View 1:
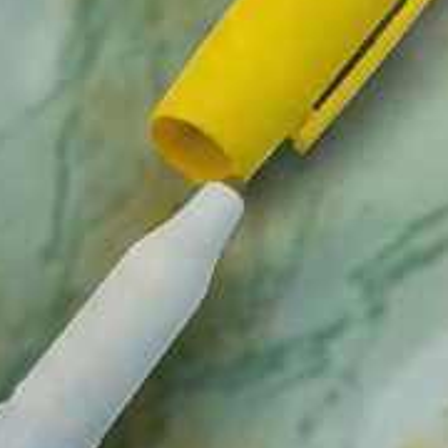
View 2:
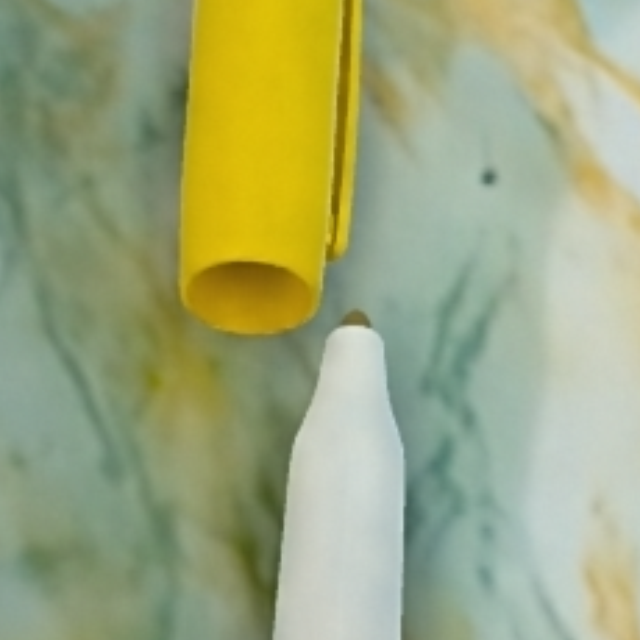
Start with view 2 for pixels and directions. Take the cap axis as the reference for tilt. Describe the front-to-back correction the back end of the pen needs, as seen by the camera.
Leaning toward the camera

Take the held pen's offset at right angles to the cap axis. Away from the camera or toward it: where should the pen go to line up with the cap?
Away from it

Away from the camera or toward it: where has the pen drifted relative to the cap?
Toward it

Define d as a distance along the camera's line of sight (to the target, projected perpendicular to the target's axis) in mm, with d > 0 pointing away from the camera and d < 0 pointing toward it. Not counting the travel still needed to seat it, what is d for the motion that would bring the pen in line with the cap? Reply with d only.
2.3

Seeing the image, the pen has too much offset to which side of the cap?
The right

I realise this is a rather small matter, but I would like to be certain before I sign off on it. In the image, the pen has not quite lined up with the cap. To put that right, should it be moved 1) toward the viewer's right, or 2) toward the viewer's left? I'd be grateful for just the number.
2
